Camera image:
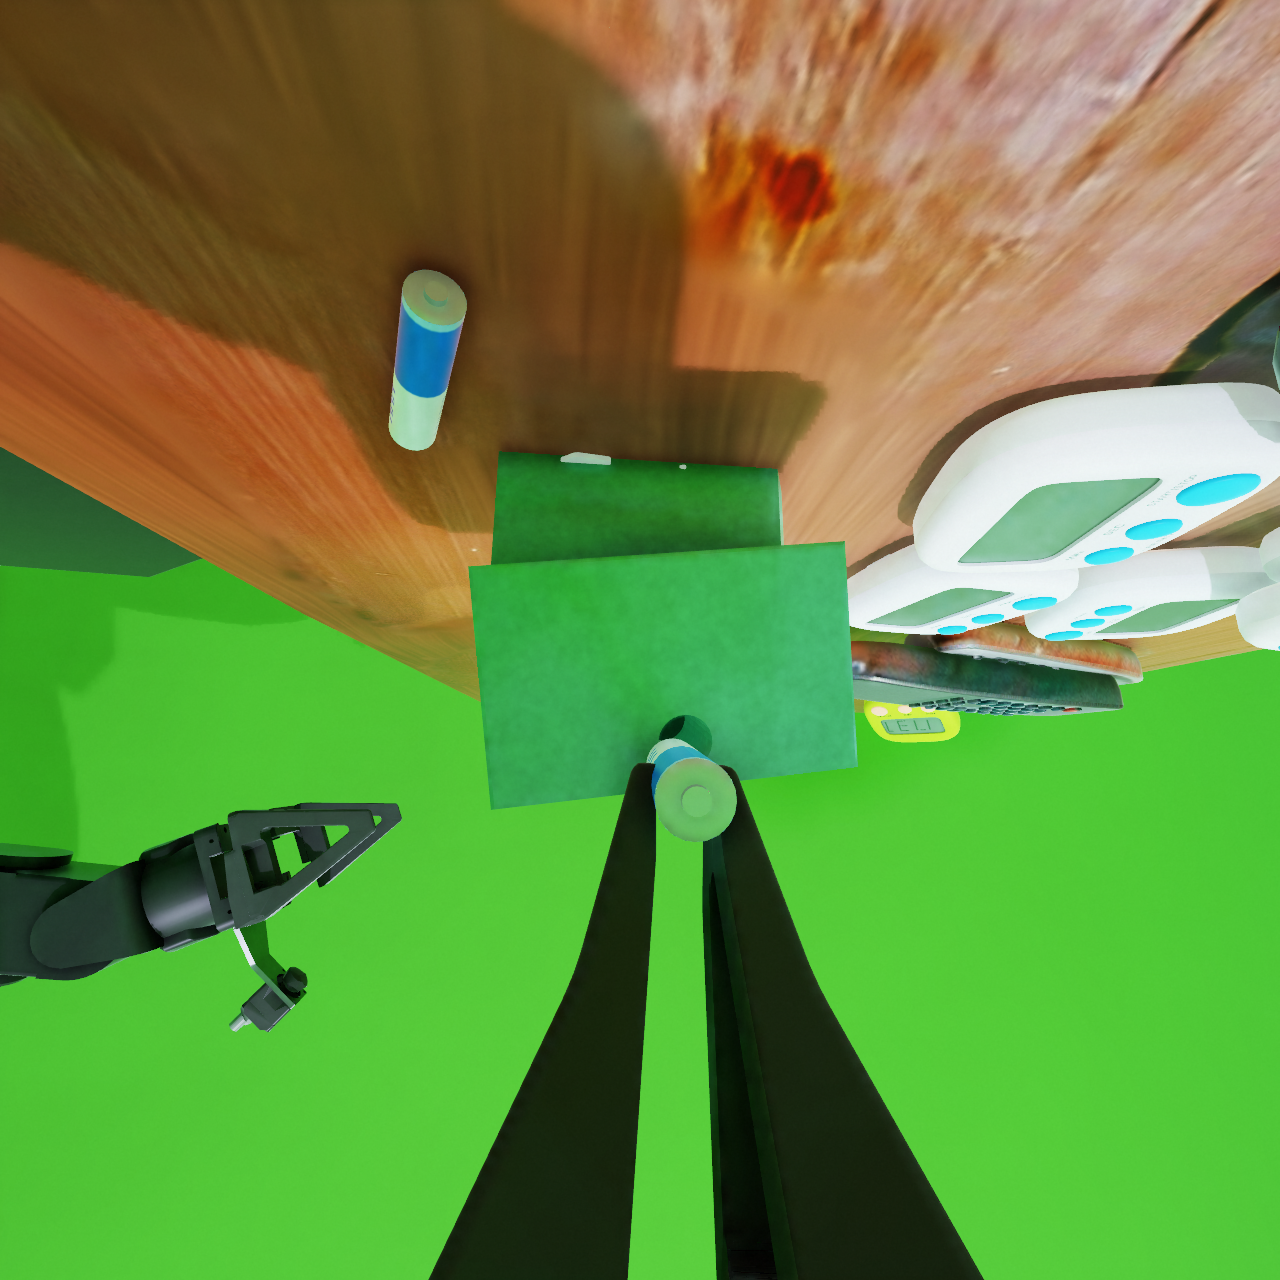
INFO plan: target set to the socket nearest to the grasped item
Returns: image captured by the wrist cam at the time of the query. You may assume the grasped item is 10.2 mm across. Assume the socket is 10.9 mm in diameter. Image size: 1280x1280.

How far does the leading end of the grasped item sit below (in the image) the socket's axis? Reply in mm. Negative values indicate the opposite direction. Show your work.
Leading end at (672, 764), socket at (685, 742)
Gap along the axis ≈ 1.8 mm
Pushed straight in, it lands at (670, 762)
Its miss has a component of 19.9 px toward the bottom of the picture
Scale that way ≈ 4.95 px/mm
Offset = 19.9 / 4.95 = 4.0 mm
So: +4.0
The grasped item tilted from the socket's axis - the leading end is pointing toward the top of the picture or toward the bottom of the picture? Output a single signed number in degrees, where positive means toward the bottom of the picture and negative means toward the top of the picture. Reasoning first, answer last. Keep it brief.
Leading end at (672, 764)
30 mm back along its center line: (685, 785)
If it were straight, that would be at (709, 815)
The difference has a component of 30.5 px toward the top of the picture
At about 6.66 px/mm, that's 30.5 / 6.66 = 4.6 mm
Its tail end leans asin(4.6 / 30) = 9° that way, so its leading end points toward the bottom of the picture
So: +9
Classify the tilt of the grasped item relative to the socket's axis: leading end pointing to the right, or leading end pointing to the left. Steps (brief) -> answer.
Leading end at (672, 764)
30 mm back along its center line: (685, 785)
If it were straight, that would be at (709, 815)
The difference has a component of 22.7 px to the left
At about 6.62 px/mm, that's 22.7 / 6.62 = 3.4 mm
Its tail end leans asin(3.4 / 30) = 7° that way, so its leading end points to the right
So: Right
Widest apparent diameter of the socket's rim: 55 px
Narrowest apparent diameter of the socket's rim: 53 px
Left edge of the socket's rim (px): (658, 742)
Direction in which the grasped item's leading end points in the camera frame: [-0.01, 0.10, 0.99]
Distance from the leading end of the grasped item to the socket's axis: 5.0 mm
